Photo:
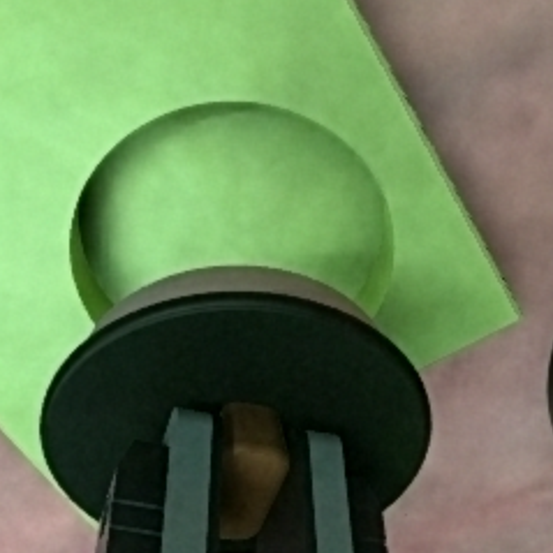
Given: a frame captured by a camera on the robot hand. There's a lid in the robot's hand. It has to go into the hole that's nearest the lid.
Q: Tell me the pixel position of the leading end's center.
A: [236, 383]
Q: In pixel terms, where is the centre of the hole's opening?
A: [233, 258]
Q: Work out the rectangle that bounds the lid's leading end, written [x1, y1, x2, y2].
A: [78, 262, 392, 481]
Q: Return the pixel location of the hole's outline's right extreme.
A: [394, 255]
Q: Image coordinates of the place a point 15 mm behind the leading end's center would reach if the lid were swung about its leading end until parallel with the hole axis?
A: [237, 439]
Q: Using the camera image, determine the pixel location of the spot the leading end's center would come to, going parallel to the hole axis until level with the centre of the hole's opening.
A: [233, 281]
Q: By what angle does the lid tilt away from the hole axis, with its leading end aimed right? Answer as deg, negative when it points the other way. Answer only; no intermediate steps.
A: 0
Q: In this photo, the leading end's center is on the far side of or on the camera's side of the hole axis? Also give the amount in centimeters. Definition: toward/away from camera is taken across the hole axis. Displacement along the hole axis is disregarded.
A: 0.49 cm to the far side
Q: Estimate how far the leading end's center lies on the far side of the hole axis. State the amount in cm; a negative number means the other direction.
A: 0.49
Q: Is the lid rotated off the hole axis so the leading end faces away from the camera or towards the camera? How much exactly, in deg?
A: 12° towards
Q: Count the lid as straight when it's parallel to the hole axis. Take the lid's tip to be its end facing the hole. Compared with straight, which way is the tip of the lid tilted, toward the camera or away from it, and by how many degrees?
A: Toward the camera, 12°
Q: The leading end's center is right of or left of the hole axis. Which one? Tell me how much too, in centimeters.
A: 0.00 cm
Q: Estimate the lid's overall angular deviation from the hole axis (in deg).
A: 12
